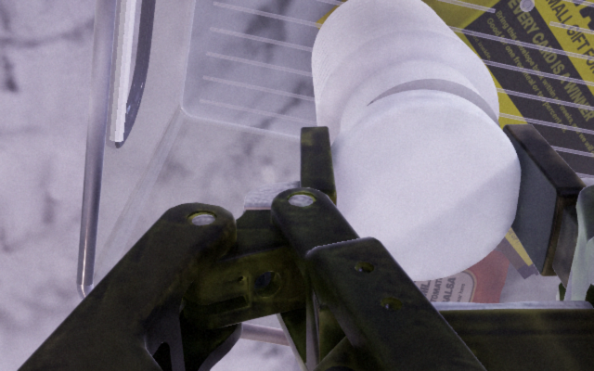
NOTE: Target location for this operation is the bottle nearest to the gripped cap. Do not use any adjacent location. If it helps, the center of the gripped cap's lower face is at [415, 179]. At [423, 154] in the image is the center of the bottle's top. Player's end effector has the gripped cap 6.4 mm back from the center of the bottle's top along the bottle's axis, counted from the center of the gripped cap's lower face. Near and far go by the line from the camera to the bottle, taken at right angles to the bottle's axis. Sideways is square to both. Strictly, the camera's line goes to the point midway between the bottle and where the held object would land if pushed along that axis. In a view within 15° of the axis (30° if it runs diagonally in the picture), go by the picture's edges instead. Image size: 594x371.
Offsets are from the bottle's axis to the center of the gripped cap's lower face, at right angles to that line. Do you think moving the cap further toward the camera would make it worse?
No
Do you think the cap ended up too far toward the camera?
No
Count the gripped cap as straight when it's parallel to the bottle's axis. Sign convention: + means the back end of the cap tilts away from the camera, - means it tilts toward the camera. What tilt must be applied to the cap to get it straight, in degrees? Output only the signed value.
+3
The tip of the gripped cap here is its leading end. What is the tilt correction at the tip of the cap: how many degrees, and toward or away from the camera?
3° toward the camera
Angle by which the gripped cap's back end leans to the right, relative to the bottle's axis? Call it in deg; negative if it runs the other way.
1
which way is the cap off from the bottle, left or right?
left
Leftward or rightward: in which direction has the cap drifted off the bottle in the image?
Leftward
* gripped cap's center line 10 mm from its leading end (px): [423, 195]
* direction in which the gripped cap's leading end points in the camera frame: [-0.01, -0.39, 0.92]
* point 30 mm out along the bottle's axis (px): [448, 210]
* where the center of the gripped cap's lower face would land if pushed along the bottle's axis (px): [411, 168]
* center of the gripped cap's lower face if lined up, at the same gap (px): [428, 165]
